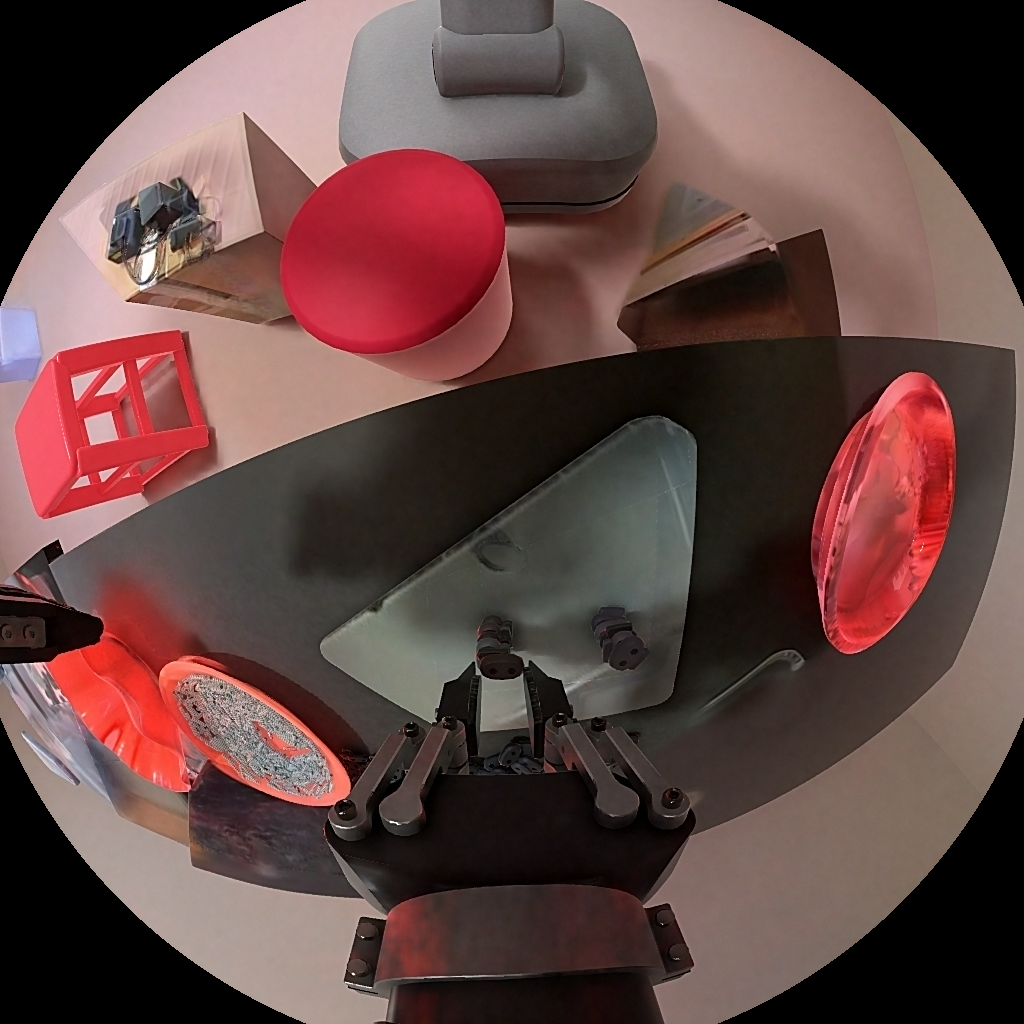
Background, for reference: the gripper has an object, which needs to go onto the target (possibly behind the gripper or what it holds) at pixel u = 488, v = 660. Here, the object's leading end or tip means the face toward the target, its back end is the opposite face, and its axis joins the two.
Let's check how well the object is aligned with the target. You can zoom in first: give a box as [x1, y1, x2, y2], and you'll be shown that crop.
[460, 600, 560, 700]
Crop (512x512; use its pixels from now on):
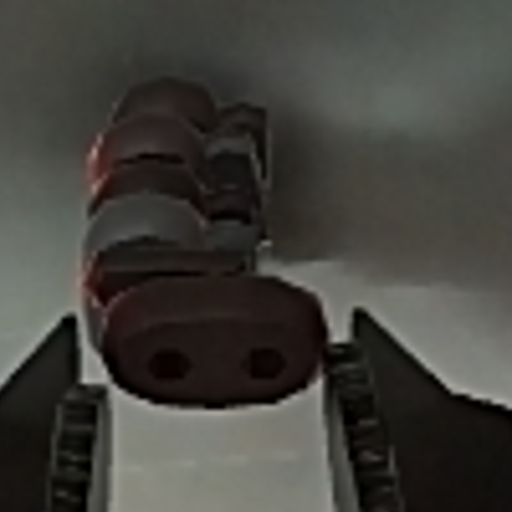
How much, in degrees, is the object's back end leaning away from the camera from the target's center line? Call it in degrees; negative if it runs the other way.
-1
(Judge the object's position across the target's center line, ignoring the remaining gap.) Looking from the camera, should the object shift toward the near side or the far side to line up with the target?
Far side
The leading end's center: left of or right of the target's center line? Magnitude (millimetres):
6.6 mm right
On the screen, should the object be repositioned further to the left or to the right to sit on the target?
It should be repositioned further to the left.
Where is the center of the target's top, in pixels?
(147, 308)
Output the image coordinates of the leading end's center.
(213, 317)
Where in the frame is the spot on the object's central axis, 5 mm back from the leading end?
(215, 350)
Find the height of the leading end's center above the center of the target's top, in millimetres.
4.7
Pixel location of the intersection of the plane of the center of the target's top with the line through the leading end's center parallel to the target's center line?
(213, 287)
